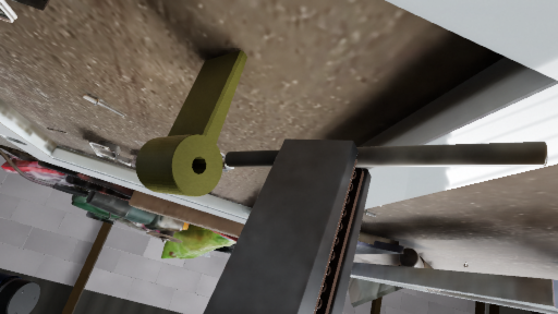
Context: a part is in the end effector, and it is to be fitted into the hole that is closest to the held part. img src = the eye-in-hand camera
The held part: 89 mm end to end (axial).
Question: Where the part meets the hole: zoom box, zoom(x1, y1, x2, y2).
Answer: zoom(150, 100, 280, 230)
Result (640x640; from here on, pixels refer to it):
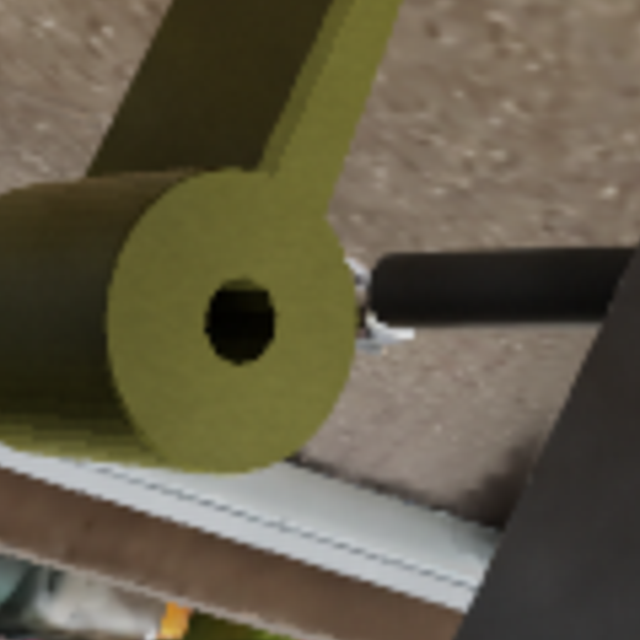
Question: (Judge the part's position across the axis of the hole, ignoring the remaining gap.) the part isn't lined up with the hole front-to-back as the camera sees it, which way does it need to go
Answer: back, away from the camera
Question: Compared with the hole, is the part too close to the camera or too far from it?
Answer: Too close
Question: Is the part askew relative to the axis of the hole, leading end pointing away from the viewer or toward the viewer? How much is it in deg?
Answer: 8° toward
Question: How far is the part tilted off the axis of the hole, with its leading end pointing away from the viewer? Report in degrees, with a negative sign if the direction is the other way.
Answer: -8
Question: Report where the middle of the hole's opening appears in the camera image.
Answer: (241, 321)
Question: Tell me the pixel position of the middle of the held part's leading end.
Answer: (389, 291)
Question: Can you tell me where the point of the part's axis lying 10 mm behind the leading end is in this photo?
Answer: (500, 289)
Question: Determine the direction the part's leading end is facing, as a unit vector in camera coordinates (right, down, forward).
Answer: [-0.85, 0.02, 0.52]
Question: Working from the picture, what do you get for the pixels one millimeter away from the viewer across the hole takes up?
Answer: 9.9
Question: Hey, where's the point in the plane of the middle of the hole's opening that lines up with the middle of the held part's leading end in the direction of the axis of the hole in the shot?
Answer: (214, 291)
